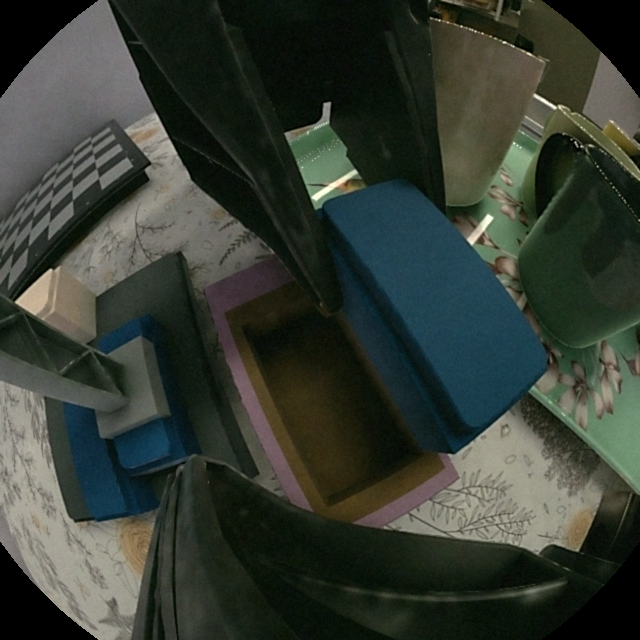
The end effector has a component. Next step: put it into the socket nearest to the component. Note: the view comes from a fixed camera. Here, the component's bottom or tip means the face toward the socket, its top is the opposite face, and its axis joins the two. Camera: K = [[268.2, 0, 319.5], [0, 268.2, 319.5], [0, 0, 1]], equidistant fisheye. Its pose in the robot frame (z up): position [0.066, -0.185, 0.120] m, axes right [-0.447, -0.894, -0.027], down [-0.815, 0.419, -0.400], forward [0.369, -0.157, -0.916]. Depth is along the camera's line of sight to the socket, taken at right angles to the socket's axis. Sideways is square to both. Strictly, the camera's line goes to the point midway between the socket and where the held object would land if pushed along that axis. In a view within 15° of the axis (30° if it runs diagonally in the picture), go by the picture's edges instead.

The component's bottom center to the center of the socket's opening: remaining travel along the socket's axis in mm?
Hard to tell from nearly end-on: about 8 to 19 mm. A side view would settle it.
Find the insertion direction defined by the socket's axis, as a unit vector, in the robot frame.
[0.00, 0.00, -1.00]
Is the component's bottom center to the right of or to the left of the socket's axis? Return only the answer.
right
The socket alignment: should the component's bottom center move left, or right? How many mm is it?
left, 11.7 mm
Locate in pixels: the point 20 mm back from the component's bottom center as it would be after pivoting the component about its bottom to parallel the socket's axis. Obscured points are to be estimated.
(433, 282)
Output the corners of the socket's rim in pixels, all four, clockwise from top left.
(241, 326), (327, 286), (424, 454), (327, 508)
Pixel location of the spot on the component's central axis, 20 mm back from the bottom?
(433, 282)
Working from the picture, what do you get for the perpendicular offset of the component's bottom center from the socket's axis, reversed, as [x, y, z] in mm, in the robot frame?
[-4.8, 28.3, 0.0]
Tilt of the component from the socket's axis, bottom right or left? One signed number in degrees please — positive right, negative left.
0
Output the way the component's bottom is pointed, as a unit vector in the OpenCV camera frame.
[0.03, 0.40, 0.92]
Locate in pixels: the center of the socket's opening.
(327, 391)
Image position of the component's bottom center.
(409, 319)
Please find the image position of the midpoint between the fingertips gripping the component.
(402, 276)
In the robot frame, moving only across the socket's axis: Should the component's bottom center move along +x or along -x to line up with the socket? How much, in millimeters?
-x, 4.8 mm
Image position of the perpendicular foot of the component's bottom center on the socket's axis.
(328, 382)
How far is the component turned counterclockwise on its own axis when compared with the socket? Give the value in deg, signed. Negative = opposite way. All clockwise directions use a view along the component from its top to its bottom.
0
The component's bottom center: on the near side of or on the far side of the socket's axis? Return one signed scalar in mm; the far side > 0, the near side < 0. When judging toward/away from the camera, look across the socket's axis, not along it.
26.2
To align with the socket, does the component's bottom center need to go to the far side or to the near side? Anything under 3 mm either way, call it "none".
near side
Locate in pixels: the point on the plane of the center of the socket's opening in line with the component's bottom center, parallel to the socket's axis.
(396, 338)
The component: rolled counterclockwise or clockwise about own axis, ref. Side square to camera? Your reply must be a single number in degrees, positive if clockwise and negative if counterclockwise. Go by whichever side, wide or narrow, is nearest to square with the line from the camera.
25
